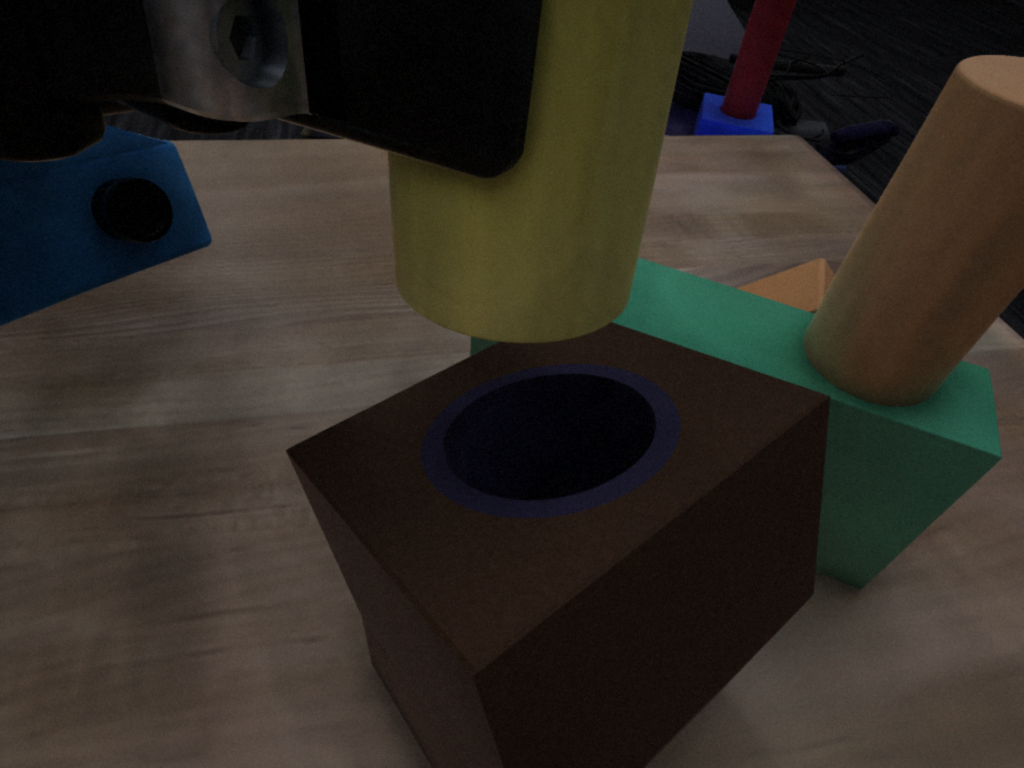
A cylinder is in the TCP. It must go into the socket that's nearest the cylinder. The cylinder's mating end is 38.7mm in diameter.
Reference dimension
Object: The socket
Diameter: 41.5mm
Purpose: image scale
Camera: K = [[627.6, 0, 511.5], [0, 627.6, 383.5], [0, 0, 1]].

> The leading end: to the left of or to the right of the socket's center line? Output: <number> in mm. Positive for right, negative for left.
-1.0
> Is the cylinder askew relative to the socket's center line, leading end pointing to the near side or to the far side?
far side
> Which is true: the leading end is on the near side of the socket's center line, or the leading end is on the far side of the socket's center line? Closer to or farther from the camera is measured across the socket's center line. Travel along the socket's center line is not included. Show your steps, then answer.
Leading end at [511, 279], socket at [546, 428]
Gap along the axis ≈ 32.7 mm
Pushed straight in, it lands at [543, 439]
Its miss has a component of 10.9 px to the near side
Scale that way ≈ 3.0 px/mm
Offset = 10.9 / 3.0 = 3.6 mm
So: near side
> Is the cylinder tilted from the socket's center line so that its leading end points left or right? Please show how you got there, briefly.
Leading end at [511, 279]
10 mm back along its center line: [515, 221]
If it were straight, that would be at [500, 219]
The difference has a component of 14.9 px right
At about 6.46 px/mm, that's 14.9 / 6.46 = 2.3 mm
Its tail end leans asin(2.3 / 10) = 13° that way, so its leading end points left
So: left
